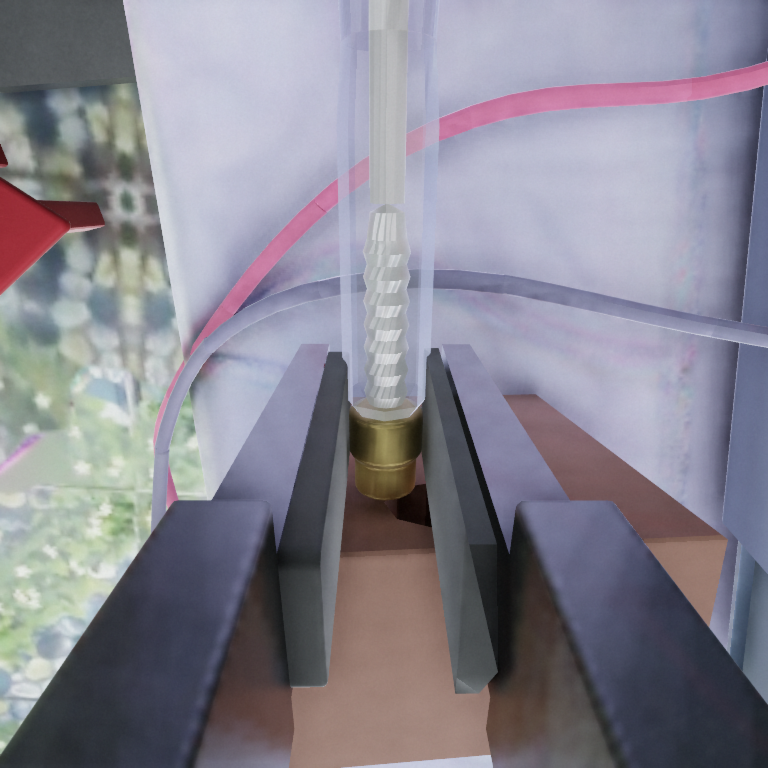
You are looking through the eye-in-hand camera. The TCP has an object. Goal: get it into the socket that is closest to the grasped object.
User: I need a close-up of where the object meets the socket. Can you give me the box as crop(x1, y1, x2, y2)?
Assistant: crop(170, 190, 580, 600)
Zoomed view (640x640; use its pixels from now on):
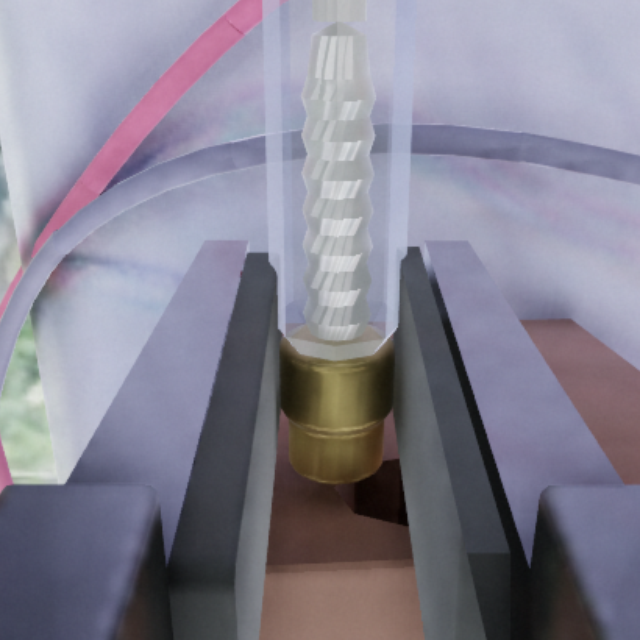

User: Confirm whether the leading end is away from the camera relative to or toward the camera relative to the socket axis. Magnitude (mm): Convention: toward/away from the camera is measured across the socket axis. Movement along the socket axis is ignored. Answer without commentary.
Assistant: Away, 0.2 mm

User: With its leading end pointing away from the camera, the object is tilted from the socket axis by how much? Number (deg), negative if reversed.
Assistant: 5.9

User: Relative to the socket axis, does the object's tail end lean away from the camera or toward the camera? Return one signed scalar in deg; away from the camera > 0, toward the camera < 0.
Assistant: -5.9

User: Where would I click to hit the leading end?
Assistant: [336, 464]

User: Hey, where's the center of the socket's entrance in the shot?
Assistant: [404, 489]

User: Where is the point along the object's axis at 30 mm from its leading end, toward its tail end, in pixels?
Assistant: [337, 160]

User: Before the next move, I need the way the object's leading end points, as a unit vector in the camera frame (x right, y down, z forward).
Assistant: [0.00, 0.93, 0.36]

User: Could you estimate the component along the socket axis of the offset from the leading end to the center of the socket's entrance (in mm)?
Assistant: 2.3 mm

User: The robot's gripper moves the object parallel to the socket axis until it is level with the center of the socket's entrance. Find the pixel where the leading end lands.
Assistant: [335, 486]

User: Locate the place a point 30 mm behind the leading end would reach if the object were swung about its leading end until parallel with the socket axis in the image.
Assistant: [341, 155]
